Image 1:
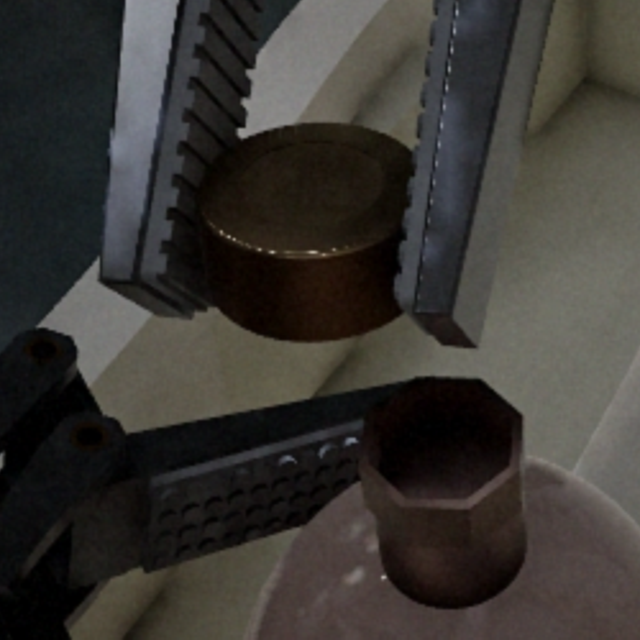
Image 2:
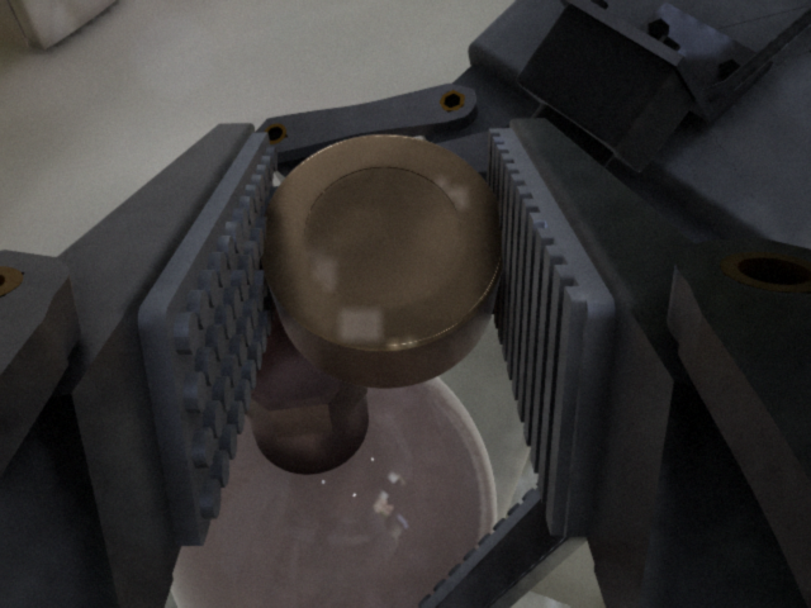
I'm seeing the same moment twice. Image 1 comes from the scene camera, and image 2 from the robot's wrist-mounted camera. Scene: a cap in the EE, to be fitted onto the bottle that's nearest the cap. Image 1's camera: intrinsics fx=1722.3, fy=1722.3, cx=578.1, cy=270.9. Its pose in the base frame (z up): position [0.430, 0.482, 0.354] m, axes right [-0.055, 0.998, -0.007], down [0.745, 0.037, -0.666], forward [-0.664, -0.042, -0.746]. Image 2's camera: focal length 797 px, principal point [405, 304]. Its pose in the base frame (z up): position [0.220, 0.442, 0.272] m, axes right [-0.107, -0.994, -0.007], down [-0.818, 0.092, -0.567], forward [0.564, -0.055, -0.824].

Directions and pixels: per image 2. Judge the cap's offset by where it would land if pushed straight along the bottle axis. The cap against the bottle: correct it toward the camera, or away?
away
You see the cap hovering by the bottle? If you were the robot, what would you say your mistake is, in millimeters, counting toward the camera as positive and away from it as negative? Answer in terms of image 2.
+8.6 mm
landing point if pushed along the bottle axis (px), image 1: [341, 392]
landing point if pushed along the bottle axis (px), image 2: [390, 379]
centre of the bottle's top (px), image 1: [440, 440]
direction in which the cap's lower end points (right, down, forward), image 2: [0.00, 0.41, 0.91]
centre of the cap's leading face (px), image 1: [320, 273]
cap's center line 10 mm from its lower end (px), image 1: [314, 211]
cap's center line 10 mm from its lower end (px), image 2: [383, 250]
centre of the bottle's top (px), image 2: [294, 347]
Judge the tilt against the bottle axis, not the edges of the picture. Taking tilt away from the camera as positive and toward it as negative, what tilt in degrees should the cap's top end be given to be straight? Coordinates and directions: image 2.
+10°
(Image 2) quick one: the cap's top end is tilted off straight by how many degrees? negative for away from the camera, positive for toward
+10°
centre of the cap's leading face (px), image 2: [386, 286]
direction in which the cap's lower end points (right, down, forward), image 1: [-0.02, 0.78, 0.62]
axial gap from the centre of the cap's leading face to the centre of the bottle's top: 25.4 mm
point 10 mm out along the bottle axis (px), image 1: [435, 396]
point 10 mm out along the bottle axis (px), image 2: [287, 313]
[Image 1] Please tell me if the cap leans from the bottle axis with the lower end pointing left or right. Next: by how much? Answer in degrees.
left, 3°
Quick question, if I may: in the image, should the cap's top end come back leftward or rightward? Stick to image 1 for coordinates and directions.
It should come back 3° leftward.
